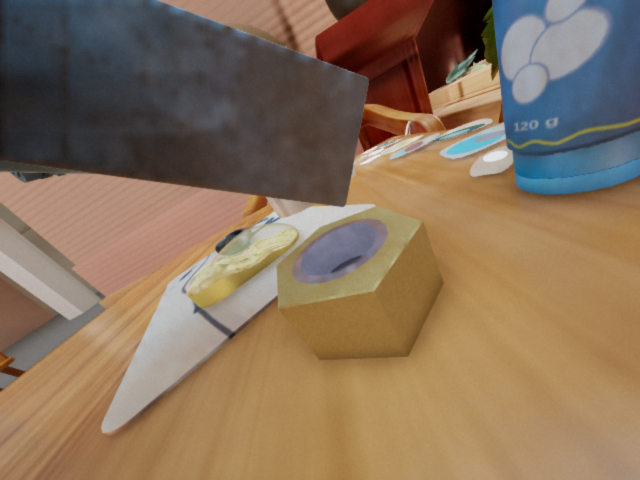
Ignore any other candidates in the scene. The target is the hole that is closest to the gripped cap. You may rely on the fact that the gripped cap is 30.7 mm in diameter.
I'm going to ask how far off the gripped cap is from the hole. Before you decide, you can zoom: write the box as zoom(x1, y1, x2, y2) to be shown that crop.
zoom(240, 90, 430, 280)
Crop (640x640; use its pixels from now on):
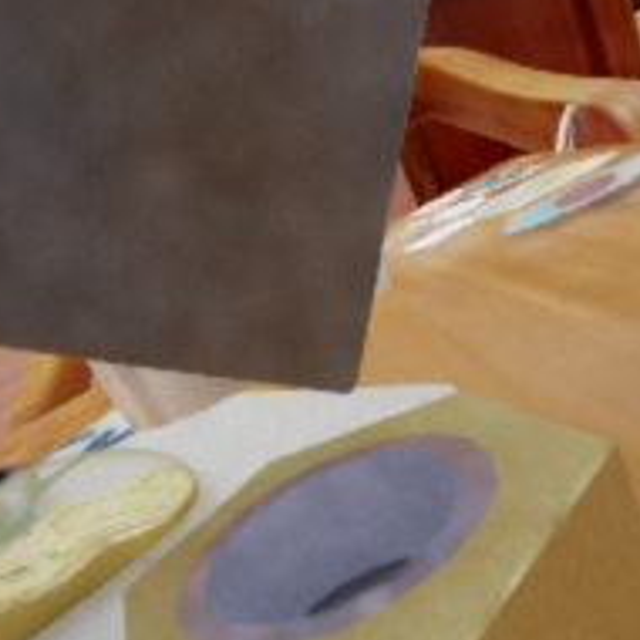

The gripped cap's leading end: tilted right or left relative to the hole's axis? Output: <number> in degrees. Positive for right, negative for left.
1

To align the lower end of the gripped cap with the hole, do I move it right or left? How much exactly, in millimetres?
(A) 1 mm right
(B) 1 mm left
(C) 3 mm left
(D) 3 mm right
C
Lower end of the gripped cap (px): (255, 349)
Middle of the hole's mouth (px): (325, 528)
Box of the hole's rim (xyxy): [205, 450, 459, 626]
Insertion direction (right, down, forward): [0.47, 0.80, 0.37]
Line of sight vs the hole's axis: 64°
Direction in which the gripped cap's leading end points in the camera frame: [0.49, 0.80, 0.35]
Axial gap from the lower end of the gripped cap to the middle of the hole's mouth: 22 mm
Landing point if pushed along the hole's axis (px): (346, 518)
